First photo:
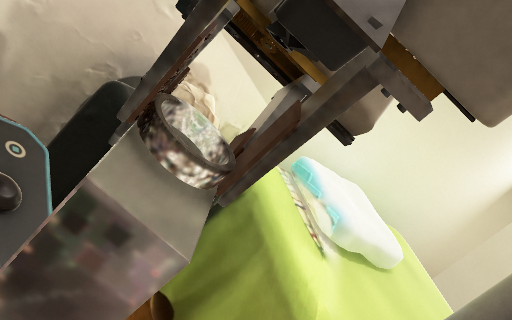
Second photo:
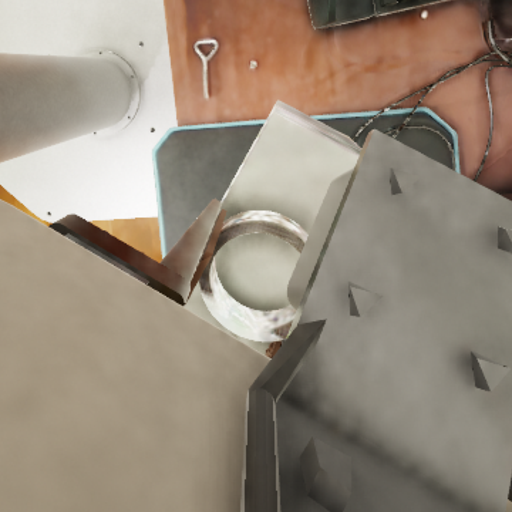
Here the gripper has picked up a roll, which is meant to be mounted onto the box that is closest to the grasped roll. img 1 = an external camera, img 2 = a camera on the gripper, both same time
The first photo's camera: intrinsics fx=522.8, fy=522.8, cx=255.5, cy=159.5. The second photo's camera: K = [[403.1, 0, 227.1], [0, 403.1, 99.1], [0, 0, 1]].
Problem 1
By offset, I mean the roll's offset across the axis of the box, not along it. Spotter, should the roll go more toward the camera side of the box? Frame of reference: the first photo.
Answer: Yes
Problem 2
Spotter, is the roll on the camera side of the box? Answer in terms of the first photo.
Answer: No
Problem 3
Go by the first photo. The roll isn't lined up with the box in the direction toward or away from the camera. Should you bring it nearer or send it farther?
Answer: Nearer
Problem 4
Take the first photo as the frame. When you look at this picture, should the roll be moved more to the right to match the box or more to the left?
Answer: right
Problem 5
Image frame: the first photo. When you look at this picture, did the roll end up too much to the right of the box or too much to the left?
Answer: left
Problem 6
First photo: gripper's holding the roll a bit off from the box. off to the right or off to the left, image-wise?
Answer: to the left
